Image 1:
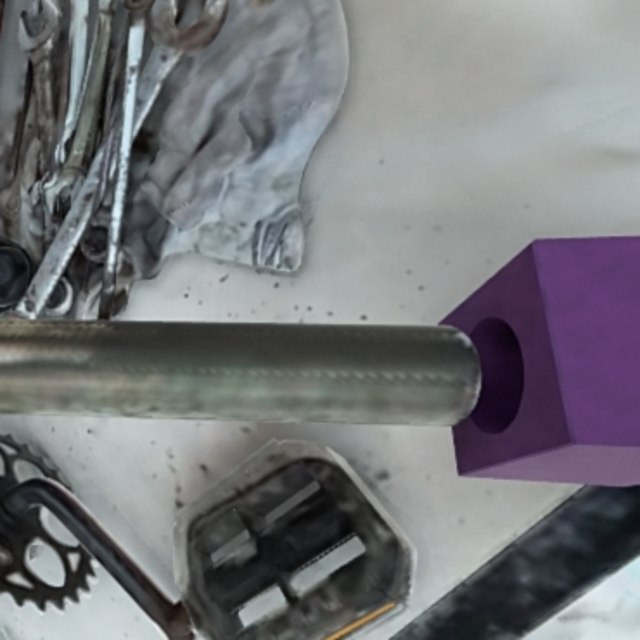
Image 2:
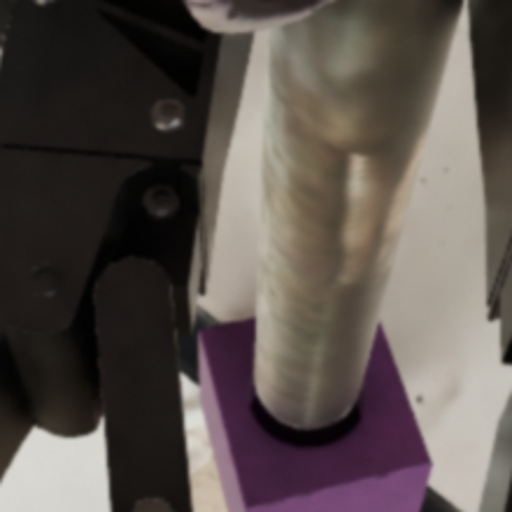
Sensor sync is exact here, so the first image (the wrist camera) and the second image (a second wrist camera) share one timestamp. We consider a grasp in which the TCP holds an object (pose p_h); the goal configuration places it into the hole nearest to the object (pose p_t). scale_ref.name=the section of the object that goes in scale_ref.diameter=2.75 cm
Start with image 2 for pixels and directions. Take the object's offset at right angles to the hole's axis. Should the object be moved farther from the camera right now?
Yes
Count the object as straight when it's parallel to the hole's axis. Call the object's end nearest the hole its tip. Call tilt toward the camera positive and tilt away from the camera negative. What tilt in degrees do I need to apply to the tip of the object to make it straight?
+11°
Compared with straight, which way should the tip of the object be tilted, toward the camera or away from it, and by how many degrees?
Toward the camera, 11°
